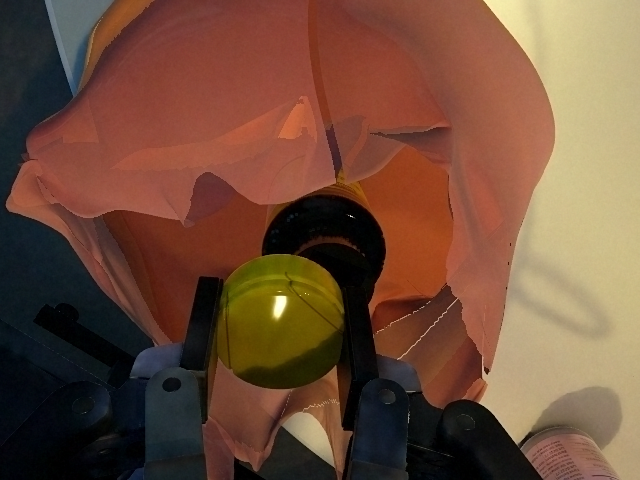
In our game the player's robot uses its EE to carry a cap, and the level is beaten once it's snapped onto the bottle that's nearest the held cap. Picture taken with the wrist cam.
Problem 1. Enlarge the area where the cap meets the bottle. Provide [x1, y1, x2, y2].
[150, 110, 510, 470]
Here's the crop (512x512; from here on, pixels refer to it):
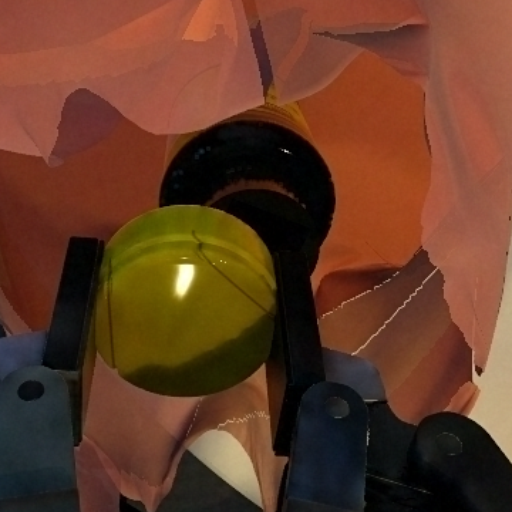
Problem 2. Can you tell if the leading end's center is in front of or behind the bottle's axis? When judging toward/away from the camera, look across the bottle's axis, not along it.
In front
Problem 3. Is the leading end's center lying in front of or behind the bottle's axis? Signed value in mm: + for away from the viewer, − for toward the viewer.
-2
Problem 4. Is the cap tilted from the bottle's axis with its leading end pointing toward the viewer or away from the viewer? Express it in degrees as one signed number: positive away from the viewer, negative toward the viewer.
-7
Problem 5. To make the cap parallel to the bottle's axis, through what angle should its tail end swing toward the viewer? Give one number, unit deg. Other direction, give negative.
7
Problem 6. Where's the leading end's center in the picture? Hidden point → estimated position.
(187, 280)
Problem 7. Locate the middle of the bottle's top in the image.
(254, 249)
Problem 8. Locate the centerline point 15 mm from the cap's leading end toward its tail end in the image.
(185, 323)
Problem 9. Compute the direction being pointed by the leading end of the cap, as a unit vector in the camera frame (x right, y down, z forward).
[-0.04, -0.48, 0.88]
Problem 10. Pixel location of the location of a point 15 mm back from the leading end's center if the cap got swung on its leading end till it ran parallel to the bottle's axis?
(186, 316)
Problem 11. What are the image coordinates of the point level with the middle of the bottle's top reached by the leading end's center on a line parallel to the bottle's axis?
(188, 248)
